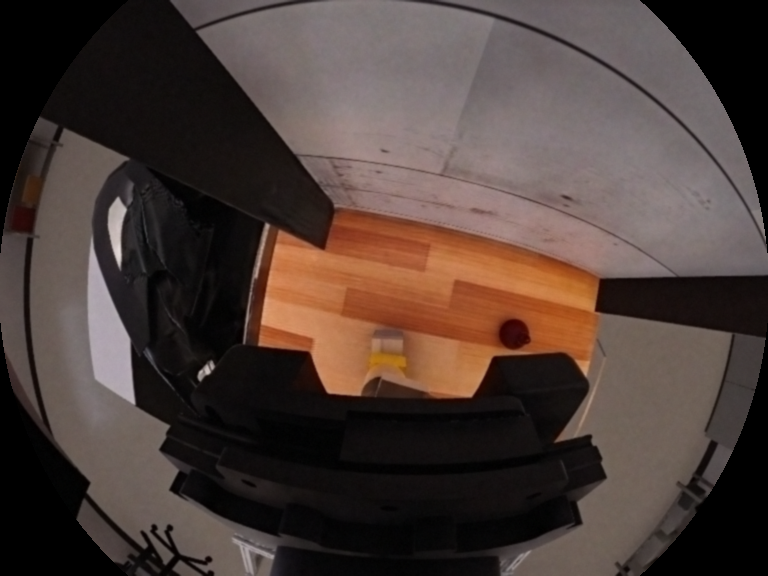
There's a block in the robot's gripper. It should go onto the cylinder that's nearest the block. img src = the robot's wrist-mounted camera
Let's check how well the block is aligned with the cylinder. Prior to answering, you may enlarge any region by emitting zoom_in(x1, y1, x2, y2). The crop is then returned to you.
zoom_in(290, 320, 430, 460)
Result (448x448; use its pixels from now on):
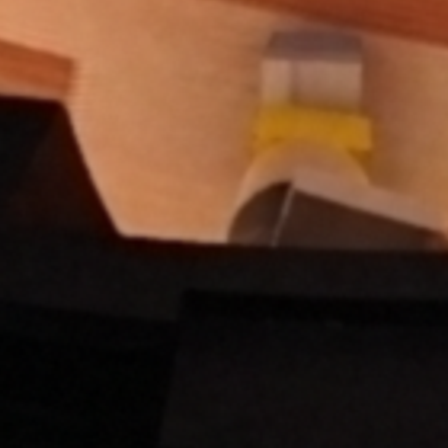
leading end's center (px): [346, 248]
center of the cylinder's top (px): [300, 246]
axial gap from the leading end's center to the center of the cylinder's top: 3.2 mm
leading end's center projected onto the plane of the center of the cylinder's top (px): [346, 241]
